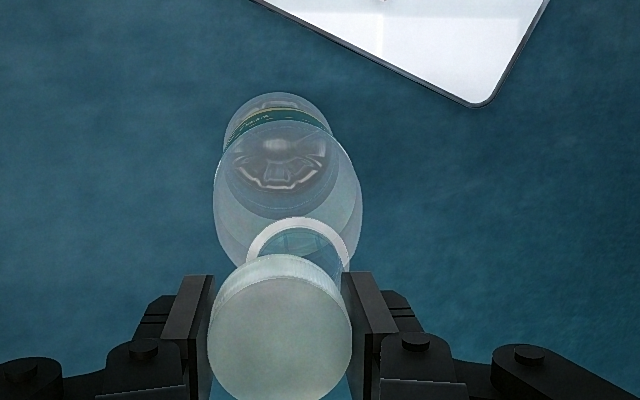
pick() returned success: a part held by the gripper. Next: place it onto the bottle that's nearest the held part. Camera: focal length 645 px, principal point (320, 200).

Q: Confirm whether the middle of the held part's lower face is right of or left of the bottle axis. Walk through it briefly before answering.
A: Leading end at (278, 315), bottle at (301, 289)
Gap along the axis ≈ 24.0 mm
Pushed straight on, it lands at (276, 276)
Its miss has a component of 23.4 px left
Scale that way ≈ 3.67 px/mm
Offset = 23.4 / 3.67 = 6.4 mm
Answer: Left
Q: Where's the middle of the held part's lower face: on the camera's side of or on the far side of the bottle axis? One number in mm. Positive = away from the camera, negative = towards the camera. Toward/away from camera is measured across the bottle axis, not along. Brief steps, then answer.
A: Leading end at (278, 315), bottle at (301, 289)
Gap along the axis ≈ 24.0 mm
Pushed straight on, it lands at (276, 276)
Its miss has a component of 15.5 px towards the camera
Scale that way ≈ 3.4 px/mm
Offset = 15.5 / 3.4 = 4.6 mm
Answer: -4.6
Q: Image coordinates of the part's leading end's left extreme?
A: (213, 322)
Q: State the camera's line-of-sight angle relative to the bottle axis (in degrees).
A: 23 degrees
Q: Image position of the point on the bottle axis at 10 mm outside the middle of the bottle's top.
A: (303, 304)
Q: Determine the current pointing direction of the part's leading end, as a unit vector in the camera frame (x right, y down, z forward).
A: [-0.09, -0.23, 0.97]
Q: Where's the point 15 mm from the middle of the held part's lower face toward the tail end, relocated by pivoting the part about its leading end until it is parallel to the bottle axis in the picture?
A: (280, 345)
